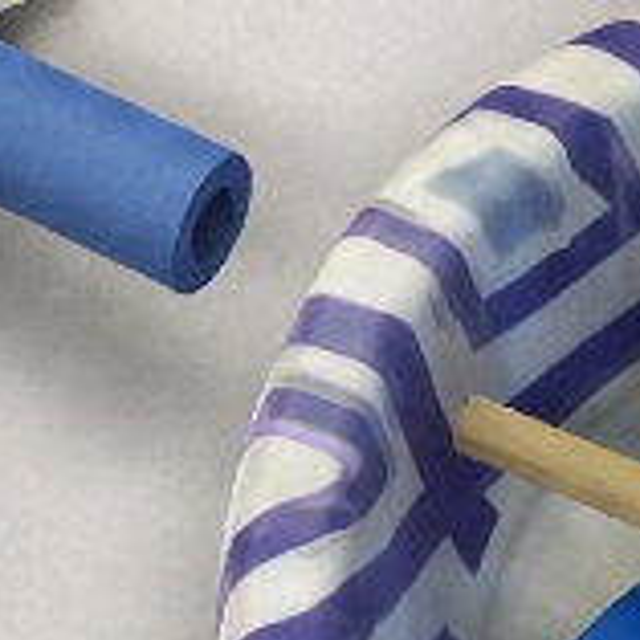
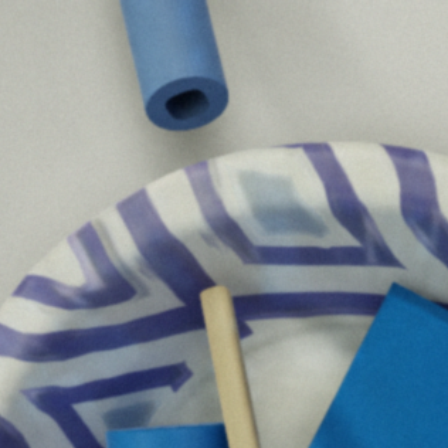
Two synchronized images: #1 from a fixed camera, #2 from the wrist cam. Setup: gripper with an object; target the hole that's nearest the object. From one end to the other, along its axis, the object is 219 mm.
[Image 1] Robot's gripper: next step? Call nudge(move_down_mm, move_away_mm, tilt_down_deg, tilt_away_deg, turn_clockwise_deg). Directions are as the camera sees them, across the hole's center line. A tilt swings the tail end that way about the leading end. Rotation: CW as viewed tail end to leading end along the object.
nudge(-6.8, -3.1, 3, 6, 0)
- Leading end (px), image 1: (464, 422)
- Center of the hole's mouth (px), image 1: (212, 225)
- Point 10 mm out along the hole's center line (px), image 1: (299, 266)
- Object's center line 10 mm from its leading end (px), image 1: (552, 459)
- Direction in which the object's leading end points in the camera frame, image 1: [-0.86, -0.41, 0.31]
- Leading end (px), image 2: (215, 292)
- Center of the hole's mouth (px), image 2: (187, 105)
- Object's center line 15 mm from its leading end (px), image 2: (230, 369)
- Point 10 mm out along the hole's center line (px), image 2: (200, 158)
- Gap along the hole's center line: 31 mm
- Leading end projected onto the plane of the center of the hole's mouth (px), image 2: (177, 131)
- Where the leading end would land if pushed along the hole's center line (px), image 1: (196, 293)
